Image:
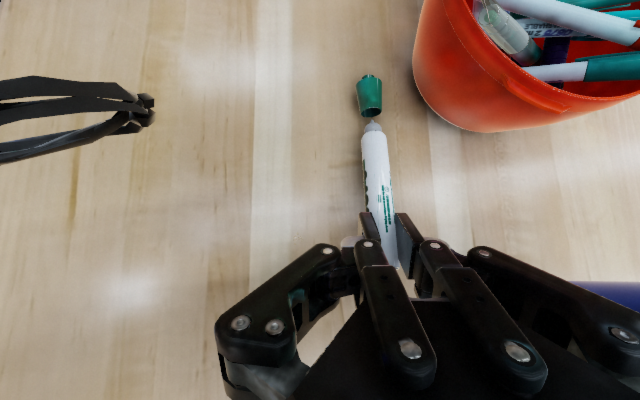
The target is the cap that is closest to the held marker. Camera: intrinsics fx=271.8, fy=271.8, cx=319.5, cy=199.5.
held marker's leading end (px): [372, 120]
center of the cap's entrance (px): [371, 112]
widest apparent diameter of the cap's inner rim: 20 px
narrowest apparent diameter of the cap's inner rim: 9 px
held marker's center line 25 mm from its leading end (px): [374, 149]
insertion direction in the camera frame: [-0.05, -0.98, 0.17]
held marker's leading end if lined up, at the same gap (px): [371, 118]
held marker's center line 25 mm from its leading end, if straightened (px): [375, 152]
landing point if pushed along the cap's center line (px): [371, 114]
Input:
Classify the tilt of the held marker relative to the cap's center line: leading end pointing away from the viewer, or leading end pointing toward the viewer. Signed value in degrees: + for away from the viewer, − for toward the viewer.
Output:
13
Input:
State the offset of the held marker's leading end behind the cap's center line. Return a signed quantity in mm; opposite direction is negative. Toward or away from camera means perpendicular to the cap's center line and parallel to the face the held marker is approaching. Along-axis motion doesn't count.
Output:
2.4
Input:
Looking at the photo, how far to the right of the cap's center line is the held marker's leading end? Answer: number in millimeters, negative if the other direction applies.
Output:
0.2
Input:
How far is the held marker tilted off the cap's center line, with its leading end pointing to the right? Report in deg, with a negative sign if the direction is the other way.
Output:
0
